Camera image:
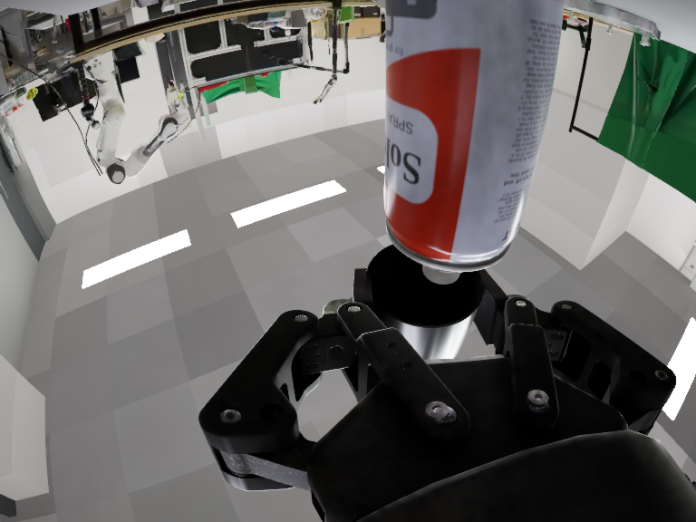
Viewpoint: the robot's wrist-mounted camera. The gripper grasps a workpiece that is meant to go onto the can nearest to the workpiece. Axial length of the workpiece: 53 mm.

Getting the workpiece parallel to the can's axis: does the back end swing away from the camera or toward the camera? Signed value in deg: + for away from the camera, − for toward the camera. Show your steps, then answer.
Leading end at (425, 278)
50 mm back along its center line: (412, 341)
If it were straight, that would be at (413, 344)
The difference has a component of 2.4 px away from the camera
At about 1.49 px/mm, that's 2.4 / 1.49 = 1.6 mm
Its back end leans asin(1.6 / 50) = 2° that way, so its leading end points toward the camera
Answer: -2
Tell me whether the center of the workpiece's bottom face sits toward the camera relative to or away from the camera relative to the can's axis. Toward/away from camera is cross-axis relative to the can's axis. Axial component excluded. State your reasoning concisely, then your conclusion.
Leading end at (425, 278), can at (441, 271)
Gap along the axis ≈ 3.0 mm
Pushed straight on, it lands at (426, 273)
Its miss has a component of 3.9 px toward the camera
Scale that way ≈ 1.56 px/mm
Offset = 3.9 / 1.56 = 2.5 mm
Answer: toward
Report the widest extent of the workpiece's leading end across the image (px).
119
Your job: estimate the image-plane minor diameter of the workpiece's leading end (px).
86
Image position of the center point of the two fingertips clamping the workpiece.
(417, 282)
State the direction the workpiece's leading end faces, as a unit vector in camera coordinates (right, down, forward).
[-0.03, -0.72, -0.69]
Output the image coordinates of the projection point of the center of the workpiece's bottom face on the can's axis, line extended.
(440, 276)
